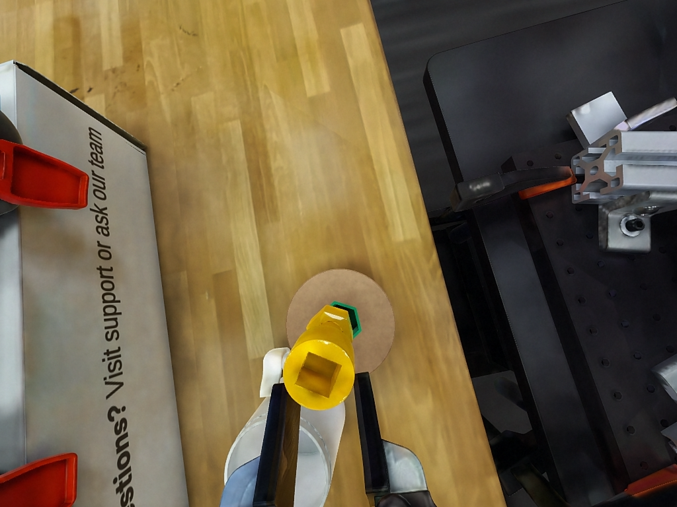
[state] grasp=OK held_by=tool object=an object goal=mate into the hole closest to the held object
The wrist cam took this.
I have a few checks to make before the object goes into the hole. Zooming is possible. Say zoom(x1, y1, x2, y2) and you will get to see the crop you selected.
zoom(280, 250, 410, 380)
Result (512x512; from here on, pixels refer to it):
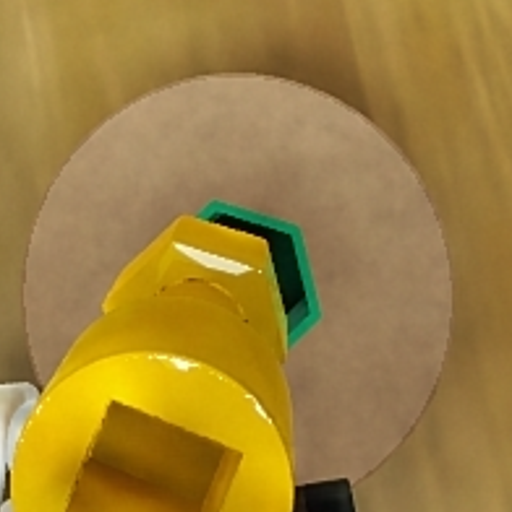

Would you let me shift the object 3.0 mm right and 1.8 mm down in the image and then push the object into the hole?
No. Swing the object's back end 10 degrees up in the image, pivoting on its leading end. Then make that move, and push it straight in.

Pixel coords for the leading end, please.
(203, 297)

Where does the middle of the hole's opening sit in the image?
(234, 289)

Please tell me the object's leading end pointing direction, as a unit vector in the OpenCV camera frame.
[0.05, -0.01, 1.00]

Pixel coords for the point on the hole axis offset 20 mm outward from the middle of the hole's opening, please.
(224, 303)

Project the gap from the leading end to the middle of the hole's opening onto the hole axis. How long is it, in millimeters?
Can't tell exactly from nearly end-on: probably 14 to 35 mm. A look from the side would help.

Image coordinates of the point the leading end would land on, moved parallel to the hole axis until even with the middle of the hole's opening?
(218, 280)
